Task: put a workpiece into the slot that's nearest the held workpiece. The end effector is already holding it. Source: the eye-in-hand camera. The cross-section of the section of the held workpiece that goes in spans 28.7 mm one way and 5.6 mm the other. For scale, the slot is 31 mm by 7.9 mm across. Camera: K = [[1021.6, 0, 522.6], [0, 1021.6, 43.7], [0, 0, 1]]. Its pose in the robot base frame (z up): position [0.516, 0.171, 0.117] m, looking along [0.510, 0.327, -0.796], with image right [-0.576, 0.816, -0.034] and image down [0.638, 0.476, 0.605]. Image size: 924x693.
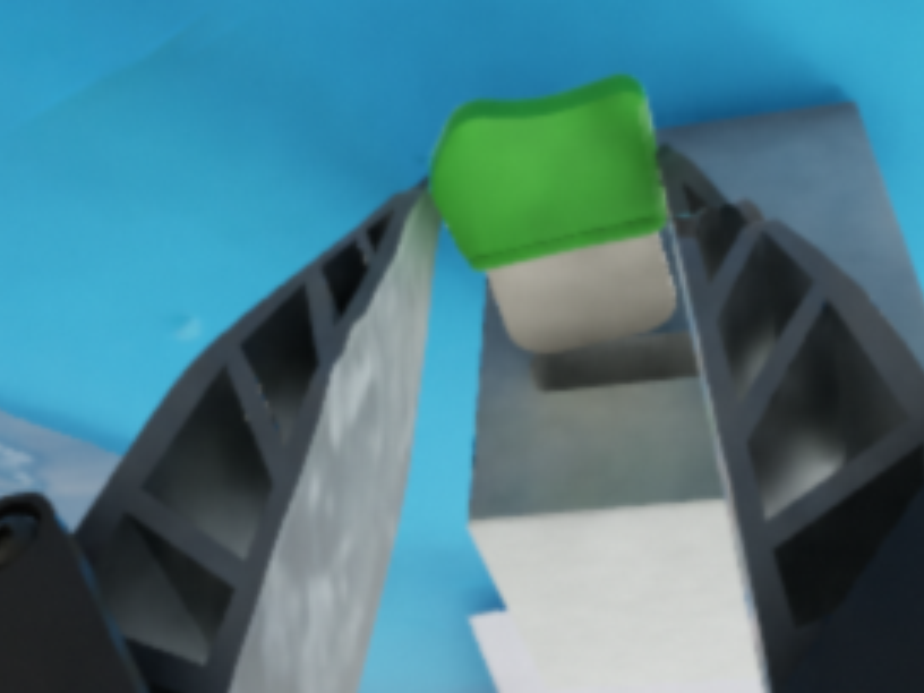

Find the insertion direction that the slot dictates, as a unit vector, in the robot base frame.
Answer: [0.67, 0.74, 0.00]

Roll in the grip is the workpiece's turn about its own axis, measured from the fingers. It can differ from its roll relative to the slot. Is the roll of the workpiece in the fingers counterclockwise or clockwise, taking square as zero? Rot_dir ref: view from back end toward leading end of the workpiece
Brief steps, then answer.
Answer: Across its leading end, its midline runs from (534, 356) to (667, 326)
Square in the fingers, that would run from (534, 350) to (668, 332)
So it's rolled about 6° counterclockwise
Answer: counterclockwise

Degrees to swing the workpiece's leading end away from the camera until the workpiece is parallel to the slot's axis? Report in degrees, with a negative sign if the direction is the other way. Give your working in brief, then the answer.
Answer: Leading end at (600, 341)
30 mm back along its center line: (554, 201)
If it were straight, that would be at (561, 201)
The difference has a component of 1.8 px away from the camera
At about 5.43 px/mm, that's 1.8 / 5.43 = 0.3 mm
Its back end leans asin(0.3 / 30) = 1° that way, so its leading end points towards the camera
Answer: 1

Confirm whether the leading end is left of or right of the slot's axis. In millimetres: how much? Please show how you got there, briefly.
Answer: Leading end at (600, 341), slot at (633, 359)
Gap along the axis ≈ 0.5 mm
Pushed straight in, it lands at (601, 343)
Its miss has a component of 27.4 px left
Scale that way ≈ 6.81 px/mm
Offset = 27.4 / 6.81 = 4.0 mm
Answer: left, 4.0 mm

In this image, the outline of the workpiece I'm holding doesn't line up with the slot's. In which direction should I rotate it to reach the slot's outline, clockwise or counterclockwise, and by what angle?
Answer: Clockwise, 6°.

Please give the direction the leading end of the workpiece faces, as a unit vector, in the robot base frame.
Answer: [0.65, 0.76, 0.01]

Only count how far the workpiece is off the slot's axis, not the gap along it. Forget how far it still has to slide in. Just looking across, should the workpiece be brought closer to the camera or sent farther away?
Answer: closer

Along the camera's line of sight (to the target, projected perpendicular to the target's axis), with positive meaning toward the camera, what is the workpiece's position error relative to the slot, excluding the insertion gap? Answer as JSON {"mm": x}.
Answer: {"mm": -4.1}

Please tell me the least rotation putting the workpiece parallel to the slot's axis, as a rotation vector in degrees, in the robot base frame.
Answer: [0, 0, -2]
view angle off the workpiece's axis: 38 degrees
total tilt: 2 degrees
